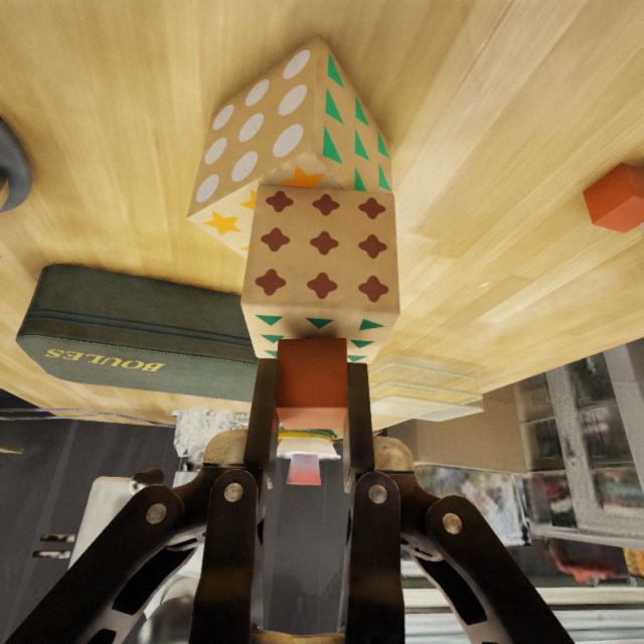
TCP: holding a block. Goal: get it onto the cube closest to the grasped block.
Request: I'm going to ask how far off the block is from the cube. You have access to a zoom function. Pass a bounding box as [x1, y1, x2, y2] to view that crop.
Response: [200, 220, 490, 510]
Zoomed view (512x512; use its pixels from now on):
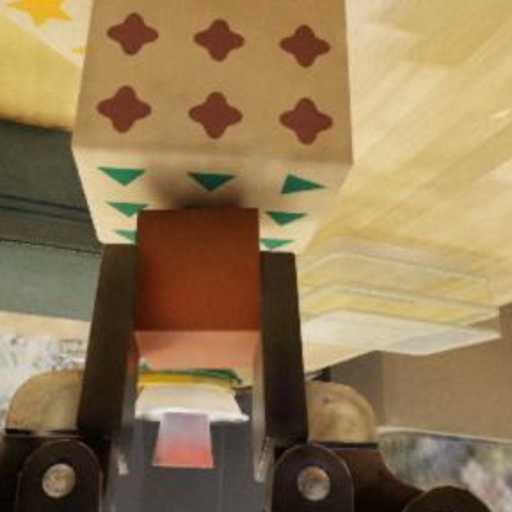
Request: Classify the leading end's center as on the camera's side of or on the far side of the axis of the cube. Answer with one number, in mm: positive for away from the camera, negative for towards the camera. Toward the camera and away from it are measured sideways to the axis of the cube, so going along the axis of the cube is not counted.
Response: -1
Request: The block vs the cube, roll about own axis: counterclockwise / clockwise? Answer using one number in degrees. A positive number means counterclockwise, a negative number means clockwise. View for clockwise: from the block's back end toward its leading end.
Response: 8
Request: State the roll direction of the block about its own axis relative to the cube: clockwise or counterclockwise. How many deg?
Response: Counterclockwise, 8 degrees
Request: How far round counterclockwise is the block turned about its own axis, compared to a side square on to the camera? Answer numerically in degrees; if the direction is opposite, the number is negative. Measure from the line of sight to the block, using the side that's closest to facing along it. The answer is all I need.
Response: 6
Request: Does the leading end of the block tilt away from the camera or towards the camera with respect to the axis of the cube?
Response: Away
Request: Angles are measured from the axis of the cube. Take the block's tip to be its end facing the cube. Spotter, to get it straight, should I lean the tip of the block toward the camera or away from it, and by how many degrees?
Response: Toward the camera, 6°
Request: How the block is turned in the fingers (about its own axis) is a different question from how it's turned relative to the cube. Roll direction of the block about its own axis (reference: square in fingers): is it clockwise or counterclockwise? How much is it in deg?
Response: Counterclockwise, 6 degrees
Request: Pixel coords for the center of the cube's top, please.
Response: (206, 212)
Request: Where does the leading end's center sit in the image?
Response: (203, 235)
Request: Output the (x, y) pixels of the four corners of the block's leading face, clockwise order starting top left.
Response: (137, 208), (258, 206), (260, 259), (156, 260)
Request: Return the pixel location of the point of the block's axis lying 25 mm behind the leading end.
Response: (199, 349)
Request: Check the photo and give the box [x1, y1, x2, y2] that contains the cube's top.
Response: [69, 150, 354, 256]
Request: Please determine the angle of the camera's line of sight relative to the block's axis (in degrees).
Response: 64 degrees
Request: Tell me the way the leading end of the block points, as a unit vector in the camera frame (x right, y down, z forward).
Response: [0.02, -0.86, 0.51]
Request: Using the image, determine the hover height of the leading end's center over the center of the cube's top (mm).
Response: 6 mm
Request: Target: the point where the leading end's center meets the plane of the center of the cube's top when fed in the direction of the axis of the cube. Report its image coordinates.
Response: (204, 210)
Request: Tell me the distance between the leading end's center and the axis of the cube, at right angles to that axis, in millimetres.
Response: 1 mm
